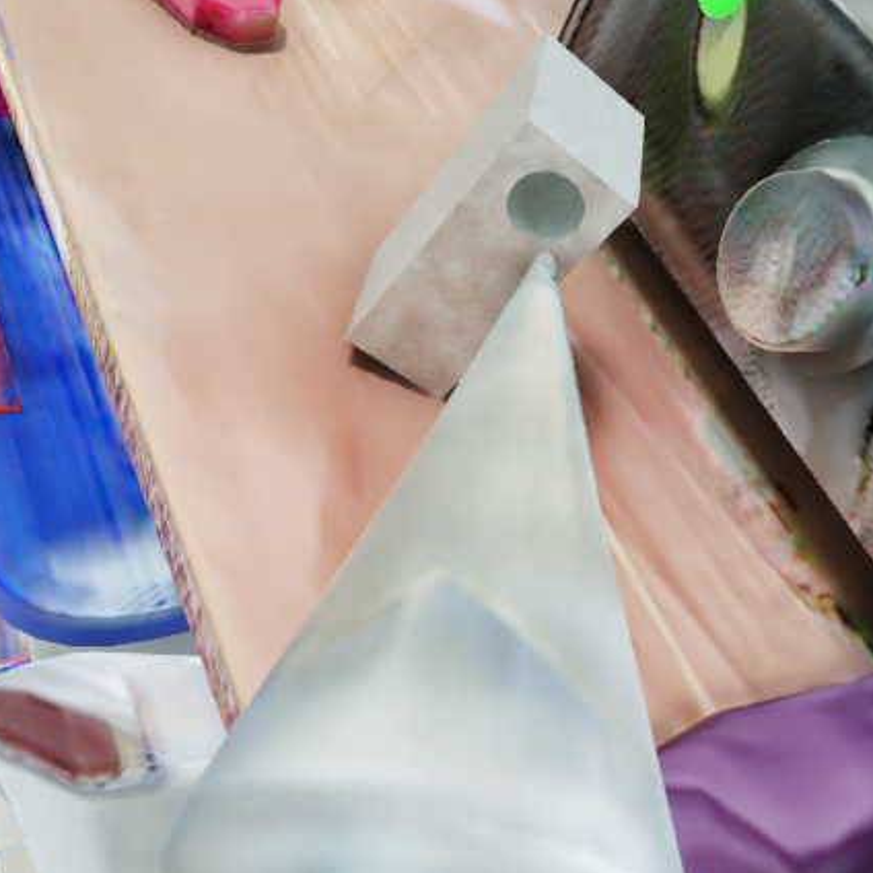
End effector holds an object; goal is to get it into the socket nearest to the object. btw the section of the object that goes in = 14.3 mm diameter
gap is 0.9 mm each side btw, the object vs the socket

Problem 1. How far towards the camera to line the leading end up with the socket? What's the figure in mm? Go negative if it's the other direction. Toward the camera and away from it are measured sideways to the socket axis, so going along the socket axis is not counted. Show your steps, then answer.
Leading end at (545, 255), socket at (545, 207)
Gap along the axis ≈ 0.5 mm
Pushed straight in, it lands at (546, 254)
Its miss has a component of 45.9 px away from the camera
Scale that way ≈ 4.19 px/mm
Offset = 45.9 / 4.19 = 11.0 mm
So: 11.0
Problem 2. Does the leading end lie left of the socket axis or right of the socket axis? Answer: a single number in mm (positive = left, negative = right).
-1.8
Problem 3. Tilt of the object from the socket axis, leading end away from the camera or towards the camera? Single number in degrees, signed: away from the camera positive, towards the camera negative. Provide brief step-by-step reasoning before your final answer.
Leading end at (545, 255)
50 mm back along its center line: (516, 416)
If it were straight, that would be at (518, 415)
The difference has a component of 1.2 px away from the camera
At about 3.97 px/mm, that's 1.2 / 3.97 = 0.3 mm
Its tail end leans asin(0.3 / 50) = 0° that way
So: 0
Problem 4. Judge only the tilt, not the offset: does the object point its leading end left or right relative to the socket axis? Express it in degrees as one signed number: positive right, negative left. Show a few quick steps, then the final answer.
Leading end at (545, 255)
50 mm back along its center line: (516, 416)
If it were straight, that would be at (518, 415)
The difference has a component of 2.6 px left
At about 5.44 px/mm, that's 2.6 / 5.44 = 0.5 mm
Its tail end leans asin(0.5 / 50) = 1° that way, so its leading end points right
So: 1
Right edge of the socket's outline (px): (584, 214)
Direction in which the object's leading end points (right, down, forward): [0.15, -0.78, 0.60]
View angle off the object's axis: 35°
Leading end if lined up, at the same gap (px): (545, 209)
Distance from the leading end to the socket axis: 11.1 mm
